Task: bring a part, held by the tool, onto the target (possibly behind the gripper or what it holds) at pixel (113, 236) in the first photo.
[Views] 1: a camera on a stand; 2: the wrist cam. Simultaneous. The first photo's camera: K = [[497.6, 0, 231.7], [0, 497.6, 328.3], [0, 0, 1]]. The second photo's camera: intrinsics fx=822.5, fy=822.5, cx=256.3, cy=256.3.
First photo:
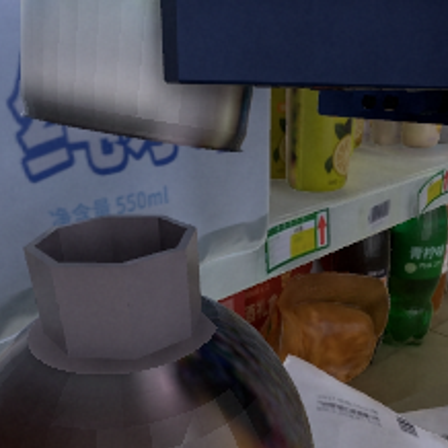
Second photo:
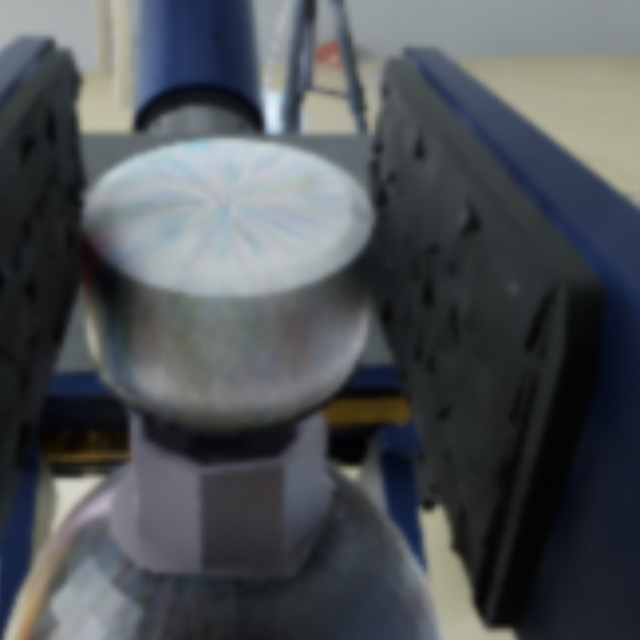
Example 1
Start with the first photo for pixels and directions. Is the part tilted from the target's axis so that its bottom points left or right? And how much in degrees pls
12° left
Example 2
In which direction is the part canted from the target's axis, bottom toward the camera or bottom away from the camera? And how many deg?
4° toward
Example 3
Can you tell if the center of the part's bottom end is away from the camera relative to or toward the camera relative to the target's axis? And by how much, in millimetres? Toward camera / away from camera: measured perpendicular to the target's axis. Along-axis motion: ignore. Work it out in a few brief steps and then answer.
The first photo: bottom at [137, 132], target at [113, 236]
The second photo: bottom at [227, 333], target at [225, 410]
Let g be the gap along the axis, d the offset away from the first photo's camera, and s the offset to the right in the first photo
s ≈ 5.5 mm
In the first photo it looks 14.6 mm out along the axis: 0.96 g + 0.29 d - 0.01 s = 14.6
In the second photo it looks 0.2 mm across the axis (right is positive): 0.95 d - 0.31 s = 0.2
Solving: g = 14.7 mm, d = 2.0 mm
=> 2.0 mm away
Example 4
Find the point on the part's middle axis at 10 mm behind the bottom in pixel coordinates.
[143, 57]
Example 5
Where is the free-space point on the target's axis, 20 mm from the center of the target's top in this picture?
[92, 95]
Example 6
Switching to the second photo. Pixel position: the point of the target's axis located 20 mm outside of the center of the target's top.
[226, 271]
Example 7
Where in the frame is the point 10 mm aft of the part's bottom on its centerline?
[227, 264]
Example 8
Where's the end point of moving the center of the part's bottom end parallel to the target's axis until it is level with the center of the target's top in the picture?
[226, 436]
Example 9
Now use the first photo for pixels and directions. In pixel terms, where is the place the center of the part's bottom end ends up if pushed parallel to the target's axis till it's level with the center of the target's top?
[148, 229]
